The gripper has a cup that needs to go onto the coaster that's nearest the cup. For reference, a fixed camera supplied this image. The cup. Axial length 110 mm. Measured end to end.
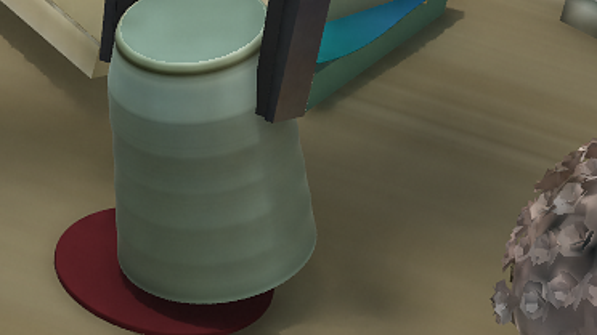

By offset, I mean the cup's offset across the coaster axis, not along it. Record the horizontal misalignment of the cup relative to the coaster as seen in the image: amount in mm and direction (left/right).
19.7 mm right
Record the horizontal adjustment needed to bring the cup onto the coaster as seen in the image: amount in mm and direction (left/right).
19.7 mm left
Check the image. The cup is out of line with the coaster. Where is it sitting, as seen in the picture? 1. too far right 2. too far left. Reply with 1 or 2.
1
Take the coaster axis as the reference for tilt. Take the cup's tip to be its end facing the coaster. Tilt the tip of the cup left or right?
Left
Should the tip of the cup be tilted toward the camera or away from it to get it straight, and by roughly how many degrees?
Toward the camera, 4°
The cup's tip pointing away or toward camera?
away
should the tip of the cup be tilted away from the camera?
no
